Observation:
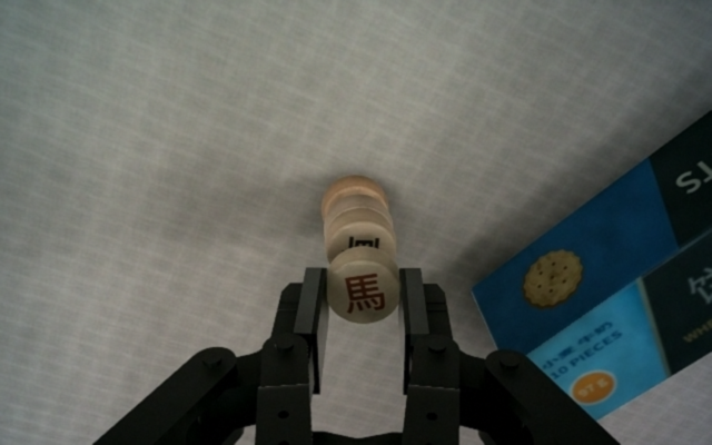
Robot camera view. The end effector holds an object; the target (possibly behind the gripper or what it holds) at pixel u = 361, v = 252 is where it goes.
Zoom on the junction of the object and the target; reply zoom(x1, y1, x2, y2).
zoom(290, 190, 440, 340)
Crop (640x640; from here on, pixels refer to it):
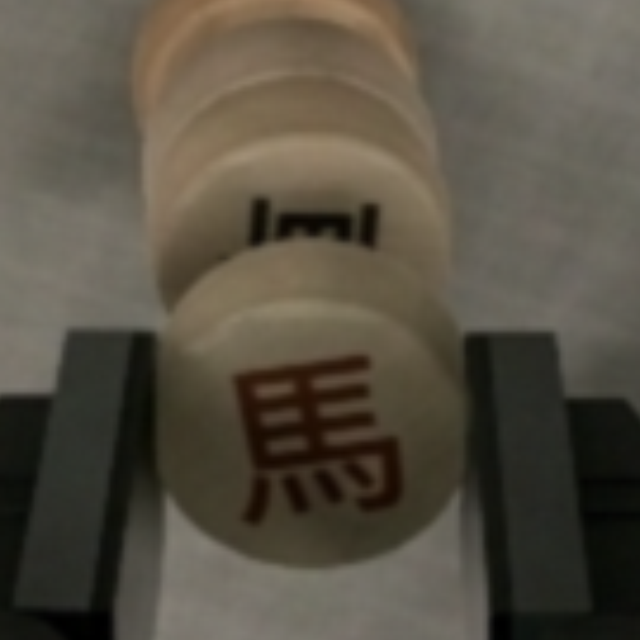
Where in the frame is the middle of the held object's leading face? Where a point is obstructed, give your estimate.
(312, 368)
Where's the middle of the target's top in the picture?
(304, 265)
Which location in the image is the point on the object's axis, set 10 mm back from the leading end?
(310, 439)
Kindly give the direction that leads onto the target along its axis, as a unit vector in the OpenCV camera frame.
[-0.08, -0.52, 0.85]
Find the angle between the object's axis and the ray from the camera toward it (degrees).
32 degrees
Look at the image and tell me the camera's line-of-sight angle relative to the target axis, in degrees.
34 degrees
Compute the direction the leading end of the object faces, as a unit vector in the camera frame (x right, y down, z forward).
[0.02, -0.47, 0.88]
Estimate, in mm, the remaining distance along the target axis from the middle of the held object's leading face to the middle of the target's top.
11 mm
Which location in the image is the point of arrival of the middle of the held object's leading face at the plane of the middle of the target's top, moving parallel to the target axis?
(300, 289)
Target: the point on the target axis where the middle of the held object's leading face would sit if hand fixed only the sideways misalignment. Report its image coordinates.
(316, 343)
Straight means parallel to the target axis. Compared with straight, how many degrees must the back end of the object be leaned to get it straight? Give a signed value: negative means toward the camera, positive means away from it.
+4°
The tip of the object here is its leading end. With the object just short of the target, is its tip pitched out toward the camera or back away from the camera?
Back away from the camera
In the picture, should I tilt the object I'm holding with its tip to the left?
Yes
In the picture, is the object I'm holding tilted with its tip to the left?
No
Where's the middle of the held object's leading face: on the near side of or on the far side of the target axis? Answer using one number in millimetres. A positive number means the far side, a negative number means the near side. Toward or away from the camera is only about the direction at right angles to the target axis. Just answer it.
+2
